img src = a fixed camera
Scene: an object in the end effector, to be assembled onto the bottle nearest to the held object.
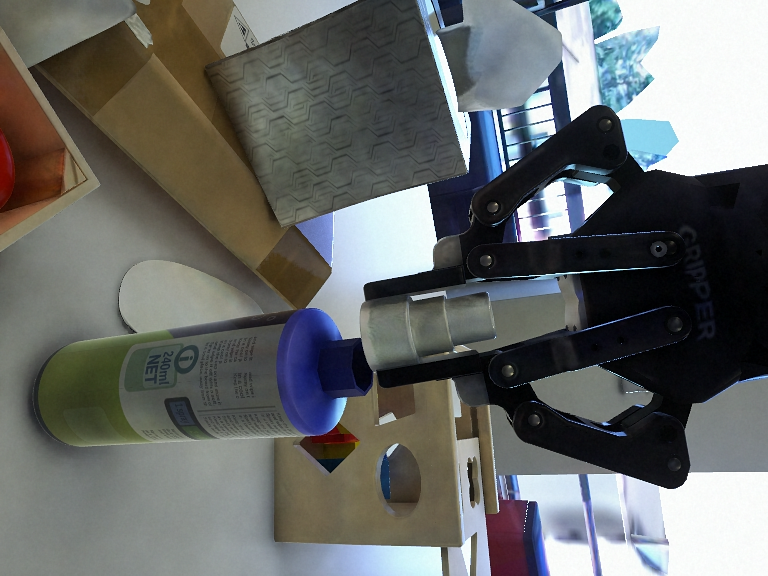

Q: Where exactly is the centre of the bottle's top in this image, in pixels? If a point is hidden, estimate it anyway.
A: [362, 366]
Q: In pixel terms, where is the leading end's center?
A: [369, 337]
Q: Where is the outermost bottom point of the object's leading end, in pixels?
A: [375, 373]
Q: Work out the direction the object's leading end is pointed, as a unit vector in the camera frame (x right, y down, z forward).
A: [-0.96, 0.18, 0.20]
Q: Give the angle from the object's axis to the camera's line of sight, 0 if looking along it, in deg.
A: 76°
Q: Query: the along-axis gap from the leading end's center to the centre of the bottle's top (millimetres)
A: 5.2 mm
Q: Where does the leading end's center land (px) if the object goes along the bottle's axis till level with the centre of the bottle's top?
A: [357, 338]
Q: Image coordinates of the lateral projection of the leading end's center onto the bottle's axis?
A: [375, 365]
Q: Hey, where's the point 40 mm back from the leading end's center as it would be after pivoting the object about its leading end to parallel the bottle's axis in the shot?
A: [472, 324]
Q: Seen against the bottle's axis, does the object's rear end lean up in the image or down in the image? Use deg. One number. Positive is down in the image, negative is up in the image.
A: -3
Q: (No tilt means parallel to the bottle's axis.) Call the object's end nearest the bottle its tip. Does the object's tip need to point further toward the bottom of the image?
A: No
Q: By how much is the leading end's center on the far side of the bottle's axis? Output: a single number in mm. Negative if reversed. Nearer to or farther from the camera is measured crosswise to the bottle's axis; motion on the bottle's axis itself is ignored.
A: -2.3
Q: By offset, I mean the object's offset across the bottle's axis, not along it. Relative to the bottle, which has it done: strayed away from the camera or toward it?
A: toward
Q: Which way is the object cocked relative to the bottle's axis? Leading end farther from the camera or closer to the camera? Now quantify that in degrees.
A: closer, 9°
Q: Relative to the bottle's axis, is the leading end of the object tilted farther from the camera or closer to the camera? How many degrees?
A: closer, 9°
